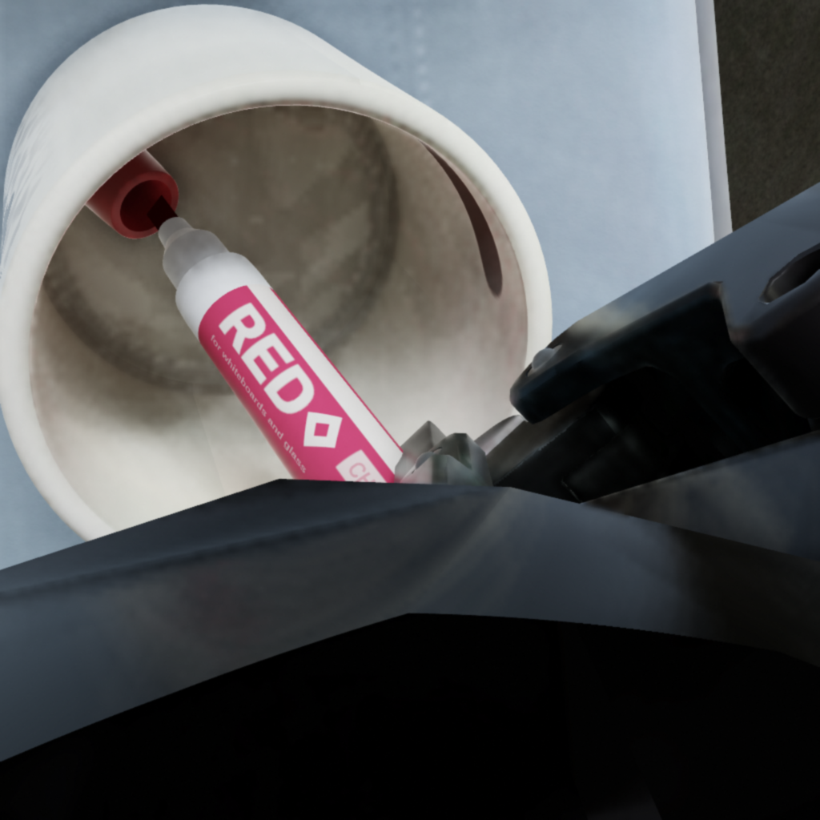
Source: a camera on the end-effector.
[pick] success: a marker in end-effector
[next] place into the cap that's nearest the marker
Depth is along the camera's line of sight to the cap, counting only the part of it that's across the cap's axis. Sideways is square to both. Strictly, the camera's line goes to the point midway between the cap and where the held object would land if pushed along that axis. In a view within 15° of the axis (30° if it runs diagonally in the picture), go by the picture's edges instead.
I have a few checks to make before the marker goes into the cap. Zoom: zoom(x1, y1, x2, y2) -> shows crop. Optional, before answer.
zoom(0, 10, 300, 310)
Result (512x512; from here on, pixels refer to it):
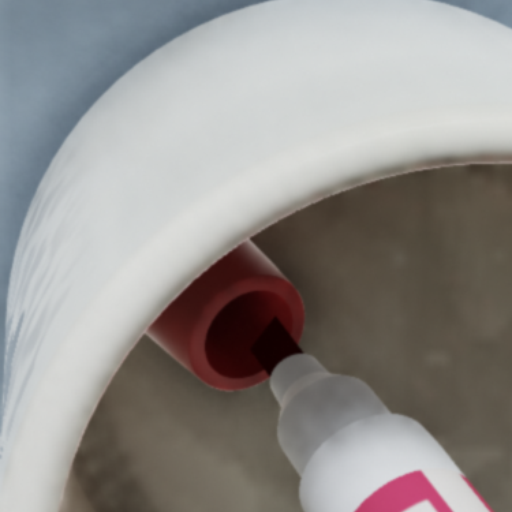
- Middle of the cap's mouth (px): (249, 335)
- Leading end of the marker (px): (270, 334)
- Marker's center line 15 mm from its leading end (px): (329, 414)
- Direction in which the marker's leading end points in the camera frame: [-0.56, -0.68, 0.47]
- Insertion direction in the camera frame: [-0.66, -0.60, 0.44]
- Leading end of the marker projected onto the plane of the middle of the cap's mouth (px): (207, 276)
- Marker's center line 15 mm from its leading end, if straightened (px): (344, 403)
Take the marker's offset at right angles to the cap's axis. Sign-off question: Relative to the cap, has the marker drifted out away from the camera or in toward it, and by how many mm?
In toward the camera, 11.1 mm
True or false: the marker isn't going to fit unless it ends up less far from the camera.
False
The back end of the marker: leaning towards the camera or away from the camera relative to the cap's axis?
Towards
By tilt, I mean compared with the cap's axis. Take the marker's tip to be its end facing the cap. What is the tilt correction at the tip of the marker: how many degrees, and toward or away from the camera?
2° toward the camera
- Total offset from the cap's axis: 11.2 mm
